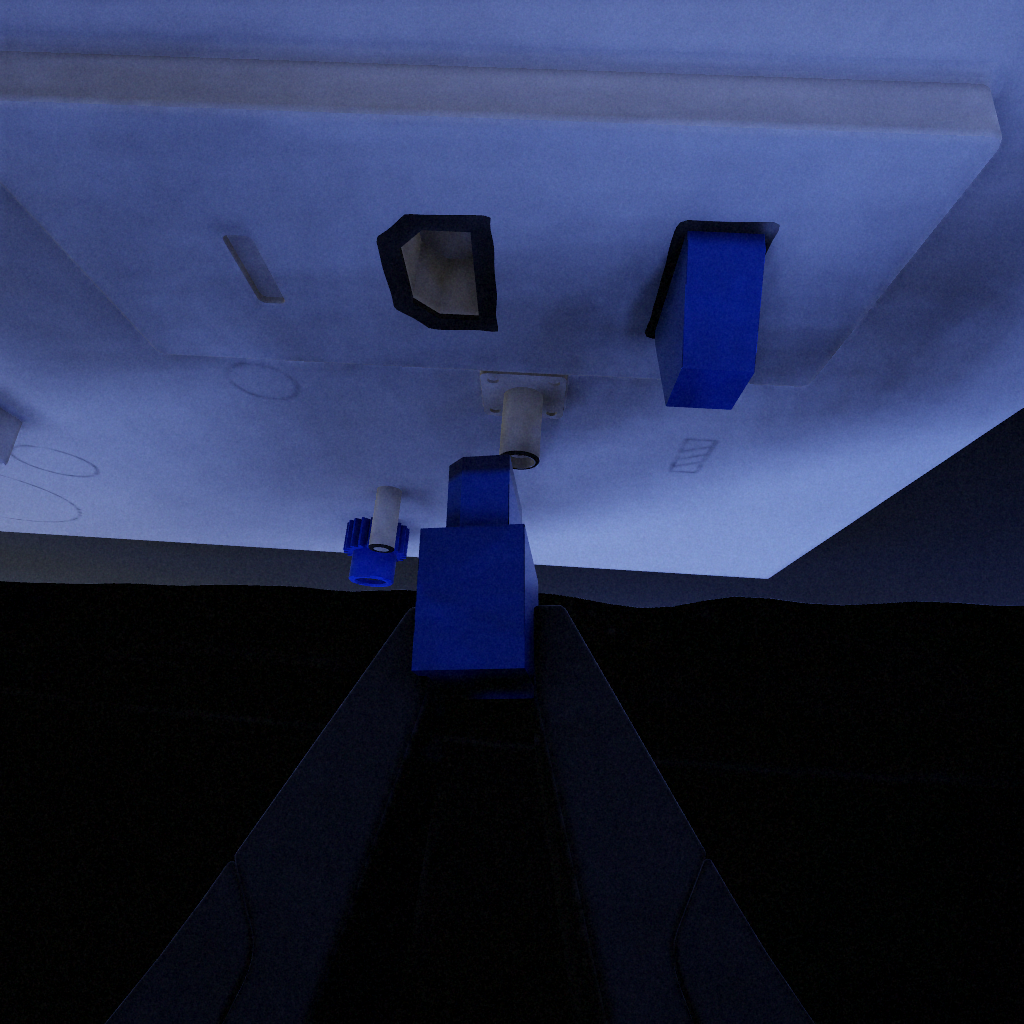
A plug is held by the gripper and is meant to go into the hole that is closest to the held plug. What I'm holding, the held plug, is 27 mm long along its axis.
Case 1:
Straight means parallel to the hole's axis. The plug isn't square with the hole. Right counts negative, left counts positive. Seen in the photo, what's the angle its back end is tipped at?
-3°
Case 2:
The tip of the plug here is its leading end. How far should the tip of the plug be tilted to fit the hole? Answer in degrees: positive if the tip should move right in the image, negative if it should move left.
+3°
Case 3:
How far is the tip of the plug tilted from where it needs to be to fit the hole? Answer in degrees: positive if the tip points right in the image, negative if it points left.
-3°
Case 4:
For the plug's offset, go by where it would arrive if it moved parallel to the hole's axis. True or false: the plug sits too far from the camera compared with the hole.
True
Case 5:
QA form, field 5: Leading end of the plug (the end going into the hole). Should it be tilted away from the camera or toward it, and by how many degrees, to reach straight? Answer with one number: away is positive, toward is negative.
-5°
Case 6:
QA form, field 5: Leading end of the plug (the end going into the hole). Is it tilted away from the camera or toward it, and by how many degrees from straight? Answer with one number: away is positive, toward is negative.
5°
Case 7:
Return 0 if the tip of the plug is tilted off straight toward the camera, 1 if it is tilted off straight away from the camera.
1
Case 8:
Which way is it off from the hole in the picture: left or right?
Right
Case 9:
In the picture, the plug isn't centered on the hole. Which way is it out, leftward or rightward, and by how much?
Rightward, 9.2 mm
